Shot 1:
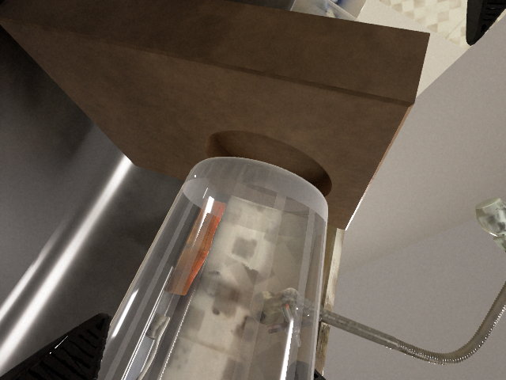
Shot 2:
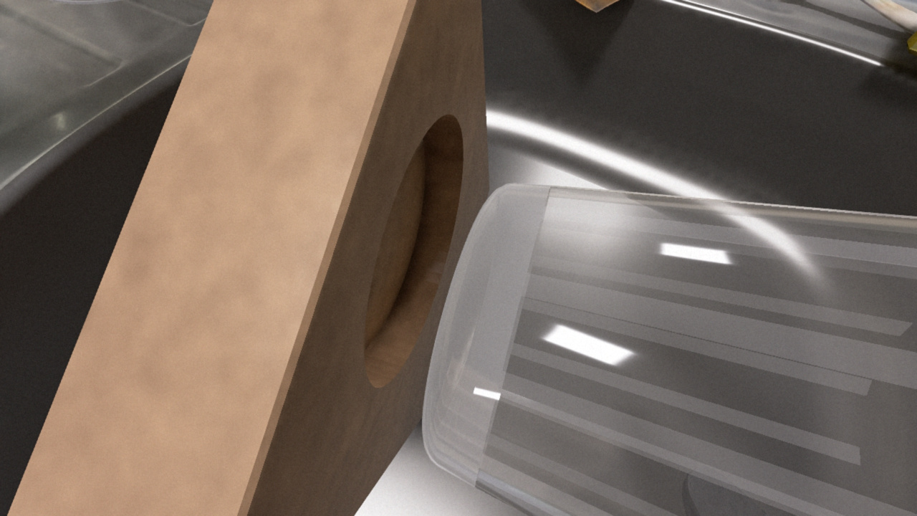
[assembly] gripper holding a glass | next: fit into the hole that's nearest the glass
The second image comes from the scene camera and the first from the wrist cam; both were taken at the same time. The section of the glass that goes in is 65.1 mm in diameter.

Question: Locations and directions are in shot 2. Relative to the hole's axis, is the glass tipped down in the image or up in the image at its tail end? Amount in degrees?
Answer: 1 degree up
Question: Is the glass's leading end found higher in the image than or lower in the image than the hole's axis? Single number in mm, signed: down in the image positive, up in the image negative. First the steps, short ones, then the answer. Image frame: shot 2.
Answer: Leading end at [466, 314], hole at [425, 253]
Gap along the axis ≈ 14.4 mm
Pushed straight in, it lands at [409, 297]
Its miss has a component of 46.4 px down in the image
Scale that way ≈ 4.07 px/mm
Offset = 46.4 / 4.07 = 11.4 mm
Final answer: 11.4
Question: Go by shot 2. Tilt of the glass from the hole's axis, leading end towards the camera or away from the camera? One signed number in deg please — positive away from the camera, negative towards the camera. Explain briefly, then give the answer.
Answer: If it were straight, the glass would be seen about 86° from end-on
It's seen about 81° from end-on
Its tail end leans 86 - 81 = 5° towards the camera, so its leading end points away from the camera
Final answer: 5
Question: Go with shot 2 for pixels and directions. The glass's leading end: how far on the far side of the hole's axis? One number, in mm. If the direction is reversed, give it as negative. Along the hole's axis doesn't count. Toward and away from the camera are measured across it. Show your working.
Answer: Shot 2: leading end at [466, 314], hole at [425, 253]
Shot 1: leading end at [259, 188], hole at [266, 170]
Let g be the gap along the axis, d the offset away from shot 2's camera, and s the offset downward in shot 2
s ≈ 11.4 mm
In shot 2 it looks 13.1 mm out along the axis: 0.97 g + 0.22 d - 0.01 s = 13.1
In shot 1 it looks 0.2 mm across the axis (right is positive): -0.96 d - 0.27 s = 0.2
Solving: g = 14.4 mm, d = -3.4 mm
Final answer: -3.4
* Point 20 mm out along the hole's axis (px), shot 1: [252, 206]
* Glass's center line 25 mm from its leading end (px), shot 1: [244, 240]
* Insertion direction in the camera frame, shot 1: [0.35, -0.88, 0.33]
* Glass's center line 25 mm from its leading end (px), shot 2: [574, 344]
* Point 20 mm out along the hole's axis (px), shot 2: [502, 274]
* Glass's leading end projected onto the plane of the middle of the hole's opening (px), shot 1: [270, 161]
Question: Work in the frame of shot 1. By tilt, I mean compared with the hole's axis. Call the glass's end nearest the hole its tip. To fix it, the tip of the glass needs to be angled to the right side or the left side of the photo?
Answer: It needs to be angled to the right side.
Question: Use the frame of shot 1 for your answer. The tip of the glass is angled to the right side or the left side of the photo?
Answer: It is angled to the left side.
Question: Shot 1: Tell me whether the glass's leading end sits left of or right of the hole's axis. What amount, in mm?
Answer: 0.2 mm right
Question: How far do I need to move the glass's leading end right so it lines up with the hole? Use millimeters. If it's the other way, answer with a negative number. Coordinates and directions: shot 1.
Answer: -0.2
